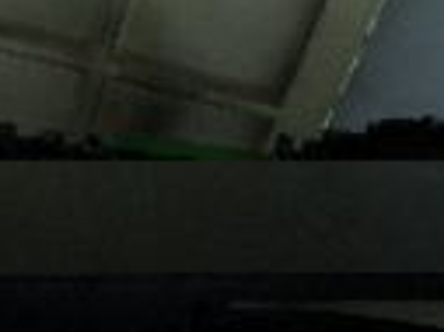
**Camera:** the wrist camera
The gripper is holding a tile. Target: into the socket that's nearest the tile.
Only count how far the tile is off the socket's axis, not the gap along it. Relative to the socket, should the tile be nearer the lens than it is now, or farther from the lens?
Farther
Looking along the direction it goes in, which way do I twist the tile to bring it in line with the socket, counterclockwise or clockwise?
Twist it 6.5° clockwise.
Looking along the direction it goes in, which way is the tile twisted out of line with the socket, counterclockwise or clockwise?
It's twisted 6.5° counterclockwise out of line.
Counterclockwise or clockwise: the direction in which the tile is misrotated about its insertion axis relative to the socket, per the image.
counterclockwise
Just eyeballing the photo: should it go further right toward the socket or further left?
It should go further left.
